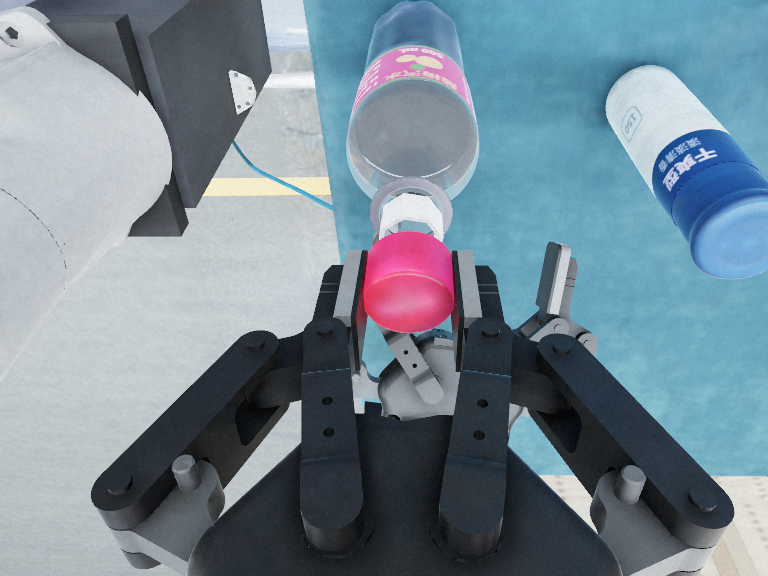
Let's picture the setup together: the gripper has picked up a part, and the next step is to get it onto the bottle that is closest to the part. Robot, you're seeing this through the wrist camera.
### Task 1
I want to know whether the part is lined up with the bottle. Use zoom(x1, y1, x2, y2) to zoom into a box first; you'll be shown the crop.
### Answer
zoom(270, 160, 450, 340)
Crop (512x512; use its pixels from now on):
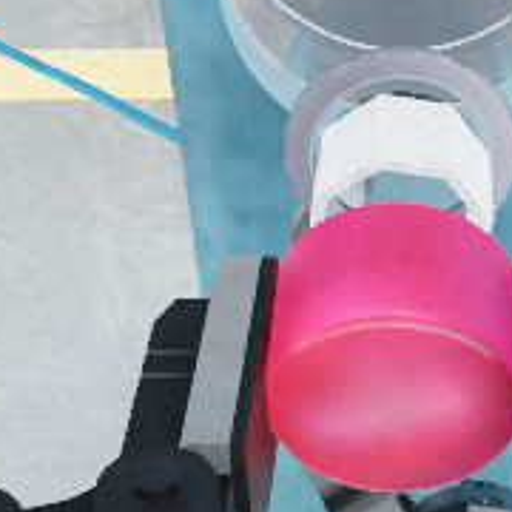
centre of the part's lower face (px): (397, 299)
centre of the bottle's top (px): (399, 238)
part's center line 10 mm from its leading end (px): (394, 356)
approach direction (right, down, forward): [0.05, -0.64, 0.77]
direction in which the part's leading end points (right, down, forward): [0.06, -0.70, 0.71]
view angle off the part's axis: 42°
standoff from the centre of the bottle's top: 16 mm
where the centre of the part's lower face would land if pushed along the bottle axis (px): (399, 223)
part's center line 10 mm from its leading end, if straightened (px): (396, 351)
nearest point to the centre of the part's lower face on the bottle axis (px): (397, 313)

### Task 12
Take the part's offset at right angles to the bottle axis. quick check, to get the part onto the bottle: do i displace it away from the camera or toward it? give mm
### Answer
away from the camera, 2 mm

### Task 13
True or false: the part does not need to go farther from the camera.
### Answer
False

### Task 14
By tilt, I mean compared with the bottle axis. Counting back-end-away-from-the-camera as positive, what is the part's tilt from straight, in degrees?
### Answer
5 degrees
